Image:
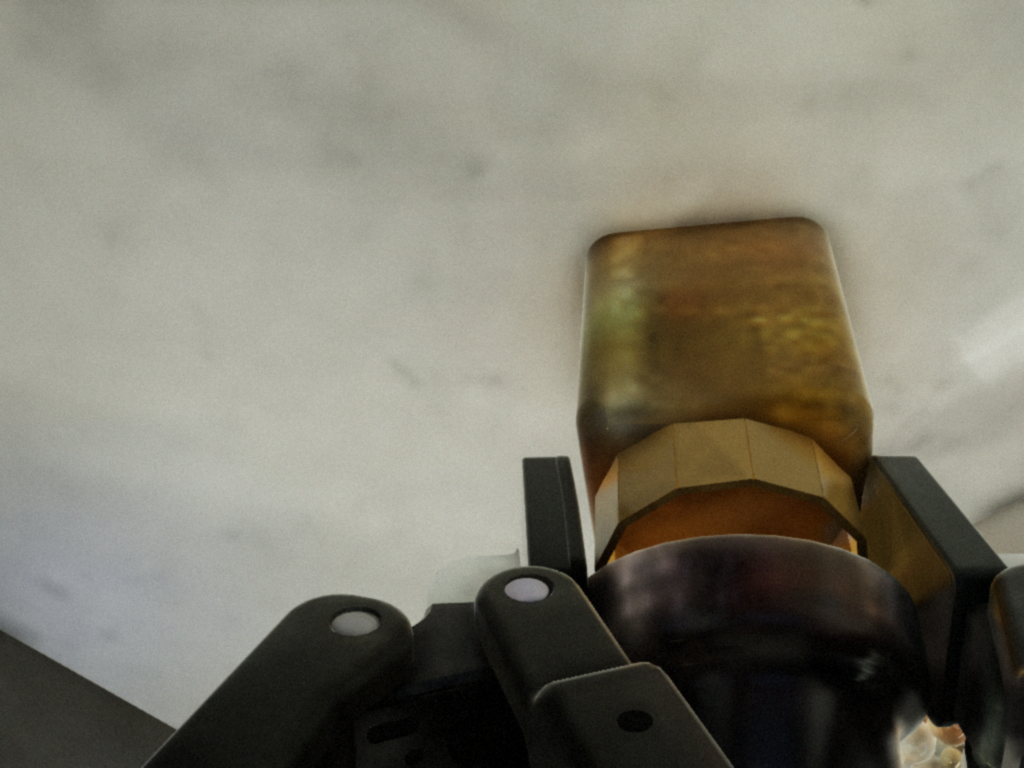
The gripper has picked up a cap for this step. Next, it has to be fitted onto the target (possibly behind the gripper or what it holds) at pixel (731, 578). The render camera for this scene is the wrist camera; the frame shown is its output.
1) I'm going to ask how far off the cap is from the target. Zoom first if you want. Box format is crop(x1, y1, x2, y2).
crop(464, 208, 1024, 768)
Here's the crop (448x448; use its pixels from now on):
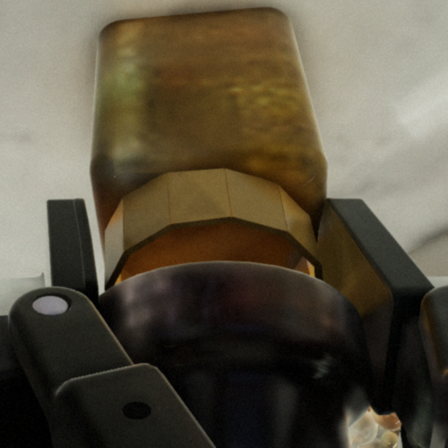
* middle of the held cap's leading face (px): (216, 324)
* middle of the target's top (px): (214, 296)
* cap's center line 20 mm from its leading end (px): (225, 439)
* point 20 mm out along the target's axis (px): (225, 389)
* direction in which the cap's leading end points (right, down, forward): [0.06, -0.76, 0.65]
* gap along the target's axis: 9 mm
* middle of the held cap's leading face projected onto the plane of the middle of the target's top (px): (211, 283)
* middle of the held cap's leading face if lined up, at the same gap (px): (219, 337)
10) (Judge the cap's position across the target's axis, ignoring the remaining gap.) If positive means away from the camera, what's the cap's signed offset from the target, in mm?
-3 mm
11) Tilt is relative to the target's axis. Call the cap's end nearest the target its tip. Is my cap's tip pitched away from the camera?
No.
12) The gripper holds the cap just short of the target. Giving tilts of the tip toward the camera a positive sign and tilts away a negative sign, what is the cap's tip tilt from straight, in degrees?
+10.5°
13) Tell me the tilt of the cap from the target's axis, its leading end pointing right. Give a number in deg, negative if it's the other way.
1.8
